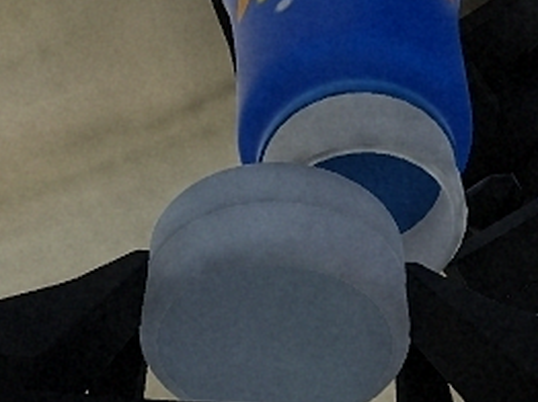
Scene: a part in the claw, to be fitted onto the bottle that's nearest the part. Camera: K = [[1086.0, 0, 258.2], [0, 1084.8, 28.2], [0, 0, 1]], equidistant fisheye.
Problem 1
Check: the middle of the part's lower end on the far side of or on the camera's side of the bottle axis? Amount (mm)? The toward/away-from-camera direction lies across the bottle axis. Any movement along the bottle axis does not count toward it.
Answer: far side, 1.3 mm
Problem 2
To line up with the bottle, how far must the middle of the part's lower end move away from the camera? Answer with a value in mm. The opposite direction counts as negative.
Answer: -1.3
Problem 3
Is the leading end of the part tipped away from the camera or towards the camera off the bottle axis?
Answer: towards
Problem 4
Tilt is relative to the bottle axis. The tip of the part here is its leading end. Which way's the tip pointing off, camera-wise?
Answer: Toward the camera.
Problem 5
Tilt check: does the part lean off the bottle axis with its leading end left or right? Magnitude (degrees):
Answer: 0 deg
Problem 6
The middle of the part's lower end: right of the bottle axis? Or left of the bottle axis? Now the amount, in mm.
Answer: left, 14.2 mm
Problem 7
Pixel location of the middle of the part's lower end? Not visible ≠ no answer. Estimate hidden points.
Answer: (276, 258)
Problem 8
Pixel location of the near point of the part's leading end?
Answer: (270, 159)
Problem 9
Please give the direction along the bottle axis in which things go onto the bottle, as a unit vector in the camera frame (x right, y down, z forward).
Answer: [0.03, -0.44, 0.90]
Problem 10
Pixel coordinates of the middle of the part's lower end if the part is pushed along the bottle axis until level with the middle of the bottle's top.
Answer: (277, 237)
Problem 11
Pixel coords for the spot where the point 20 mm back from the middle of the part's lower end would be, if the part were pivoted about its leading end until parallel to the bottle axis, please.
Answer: (273, 342)
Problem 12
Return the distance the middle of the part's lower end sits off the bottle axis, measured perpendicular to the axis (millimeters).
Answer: 14.3 mm
